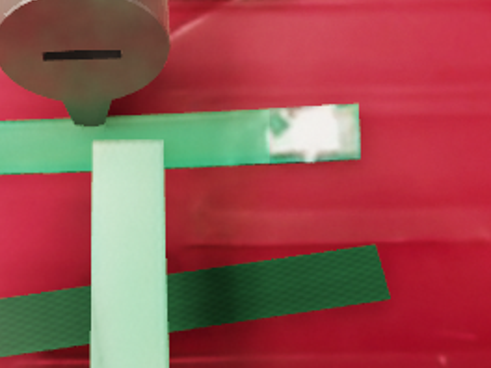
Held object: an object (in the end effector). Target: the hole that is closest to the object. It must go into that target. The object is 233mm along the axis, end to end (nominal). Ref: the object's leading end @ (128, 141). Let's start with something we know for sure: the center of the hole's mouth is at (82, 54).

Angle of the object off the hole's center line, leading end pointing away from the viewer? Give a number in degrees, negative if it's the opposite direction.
5
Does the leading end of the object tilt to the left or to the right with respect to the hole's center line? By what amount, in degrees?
right, 1°
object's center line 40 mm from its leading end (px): (129, 309)
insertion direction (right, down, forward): [-0.03, -0.96, 0.28]
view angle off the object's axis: 56°
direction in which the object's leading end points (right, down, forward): [0.00, -0.93, 0.36]
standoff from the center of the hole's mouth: 22 mm
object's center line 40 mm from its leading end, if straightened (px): (134, 314)
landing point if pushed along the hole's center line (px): (124, 58)
